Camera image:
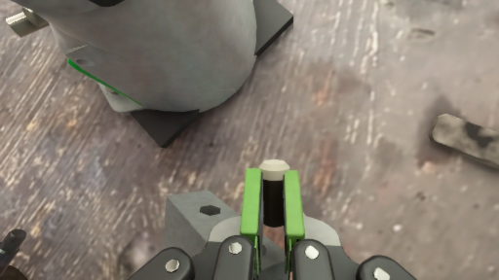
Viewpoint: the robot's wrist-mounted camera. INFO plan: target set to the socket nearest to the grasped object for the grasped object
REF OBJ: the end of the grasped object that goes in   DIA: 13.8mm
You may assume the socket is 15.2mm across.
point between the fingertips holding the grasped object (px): (273, 186)
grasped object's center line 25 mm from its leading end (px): (274, 172)
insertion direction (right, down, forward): [-0.13, 0.98, 0.18]
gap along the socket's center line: 18 mm
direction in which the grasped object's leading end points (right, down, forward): [0.01, 0.99, 0.15]
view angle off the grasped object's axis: 64 degrees
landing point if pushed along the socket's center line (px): (268, 256)
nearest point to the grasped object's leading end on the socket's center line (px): (256, 215)
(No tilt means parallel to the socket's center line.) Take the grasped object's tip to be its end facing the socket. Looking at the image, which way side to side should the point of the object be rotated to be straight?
Left
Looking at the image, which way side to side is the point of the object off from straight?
Right
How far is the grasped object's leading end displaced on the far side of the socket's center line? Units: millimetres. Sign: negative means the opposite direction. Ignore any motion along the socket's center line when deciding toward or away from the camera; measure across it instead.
-4
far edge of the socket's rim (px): (253, 240)
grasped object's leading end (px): (274, 222)
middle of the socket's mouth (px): (251, 248)
